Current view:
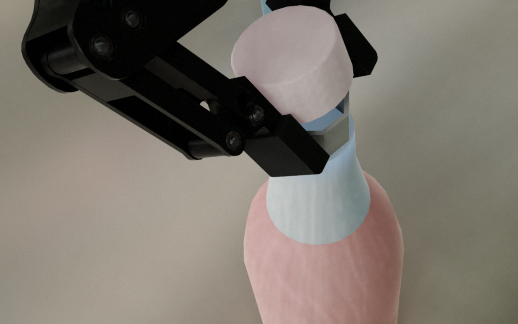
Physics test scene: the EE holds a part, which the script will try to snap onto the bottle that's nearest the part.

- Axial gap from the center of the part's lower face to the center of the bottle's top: 7.0 mm
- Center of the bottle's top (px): (308, 101)
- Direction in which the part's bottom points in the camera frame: [0.34, 0.59, 0.73]
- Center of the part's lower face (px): (301, 83)
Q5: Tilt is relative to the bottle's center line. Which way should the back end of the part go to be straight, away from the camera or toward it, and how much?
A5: Toward the camera, 7 degrees.
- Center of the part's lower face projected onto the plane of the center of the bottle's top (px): (302, 98)
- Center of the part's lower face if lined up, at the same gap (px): (307, 86)
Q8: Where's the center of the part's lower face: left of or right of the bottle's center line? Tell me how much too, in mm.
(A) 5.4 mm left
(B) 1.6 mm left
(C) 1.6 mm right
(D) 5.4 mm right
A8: B
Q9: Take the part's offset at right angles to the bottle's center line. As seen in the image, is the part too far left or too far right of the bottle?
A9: Too far left
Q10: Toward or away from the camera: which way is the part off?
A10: Away from the camera
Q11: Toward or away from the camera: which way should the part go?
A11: Toward the camera
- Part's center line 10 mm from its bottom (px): (289, 58)
